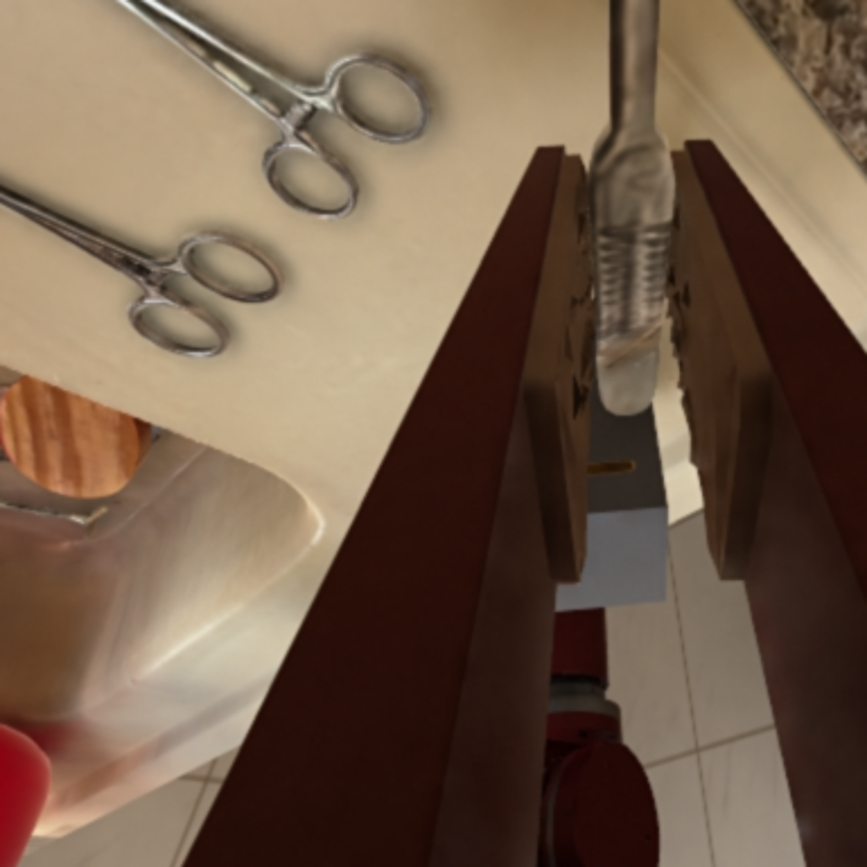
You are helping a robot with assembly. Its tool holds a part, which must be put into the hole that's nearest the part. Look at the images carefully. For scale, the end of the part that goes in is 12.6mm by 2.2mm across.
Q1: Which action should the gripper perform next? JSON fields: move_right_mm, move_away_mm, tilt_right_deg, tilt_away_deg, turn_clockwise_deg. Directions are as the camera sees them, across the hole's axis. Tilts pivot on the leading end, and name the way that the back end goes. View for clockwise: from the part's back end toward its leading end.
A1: {"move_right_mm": -6.0, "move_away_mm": -3.1, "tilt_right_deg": 0, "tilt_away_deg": 23, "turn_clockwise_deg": -1}

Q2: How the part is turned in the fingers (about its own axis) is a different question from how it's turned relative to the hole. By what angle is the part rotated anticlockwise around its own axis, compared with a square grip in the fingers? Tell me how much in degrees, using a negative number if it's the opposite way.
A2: 1.4
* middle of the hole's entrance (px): [607, 467]
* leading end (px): [627, 412]
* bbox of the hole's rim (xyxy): [583, 461, 632, 474]
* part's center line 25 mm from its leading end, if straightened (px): [624, 344]
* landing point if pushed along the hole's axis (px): [629, 455]
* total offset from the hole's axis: 6.8 mm
